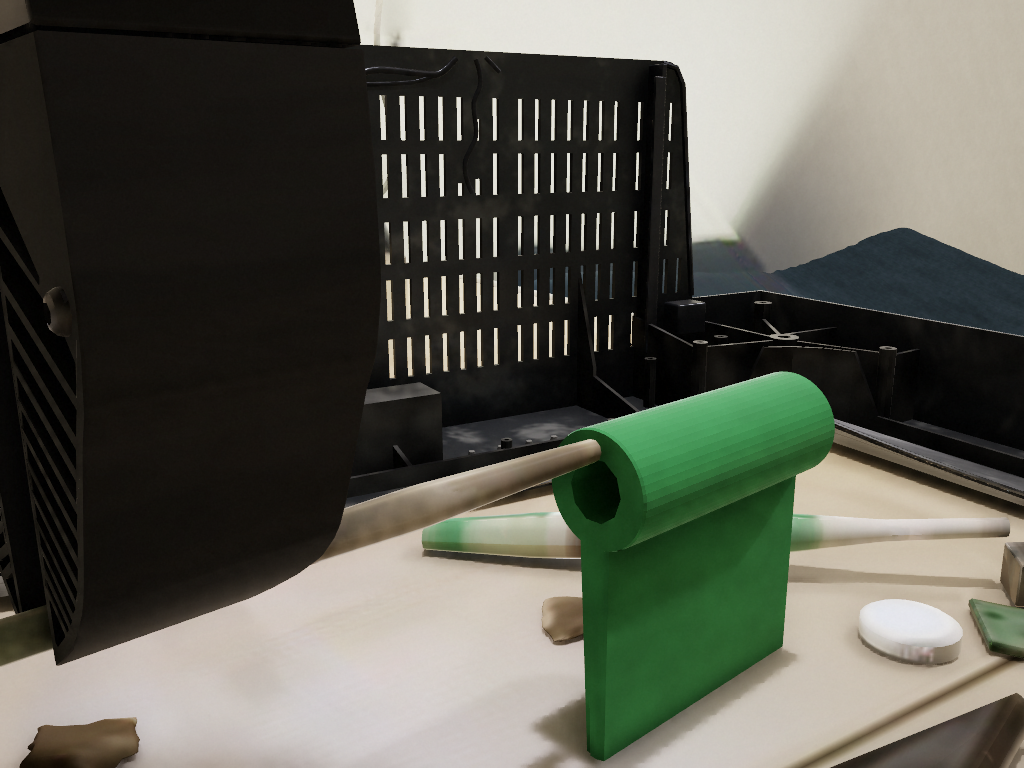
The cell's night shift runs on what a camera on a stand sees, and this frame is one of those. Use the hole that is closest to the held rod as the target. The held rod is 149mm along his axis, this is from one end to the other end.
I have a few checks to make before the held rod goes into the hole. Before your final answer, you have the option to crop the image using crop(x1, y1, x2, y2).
crop(420, 320, 650, 550)
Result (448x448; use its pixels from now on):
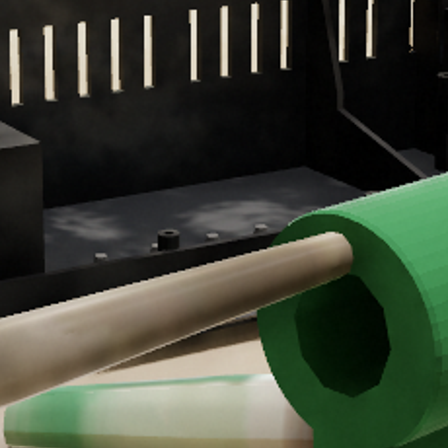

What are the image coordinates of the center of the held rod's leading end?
[336, 254]

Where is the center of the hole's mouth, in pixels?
[341, 332]

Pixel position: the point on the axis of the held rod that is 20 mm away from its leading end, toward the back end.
[166, 309]

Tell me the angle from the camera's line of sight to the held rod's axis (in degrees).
45.6

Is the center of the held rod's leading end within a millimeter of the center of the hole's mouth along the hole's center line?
Yes

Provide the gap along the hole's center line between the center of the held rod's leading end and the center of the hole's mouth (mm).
0.5

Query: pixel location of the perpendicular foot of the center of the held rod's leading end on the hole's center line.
[337, 334]

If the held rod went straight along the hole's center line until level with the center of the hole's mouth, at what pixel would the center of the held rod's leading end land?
[340, 253]

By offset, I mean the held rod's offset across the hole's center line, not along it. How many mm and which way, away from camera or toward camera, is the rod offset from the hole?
3.2 mm toward the camera.
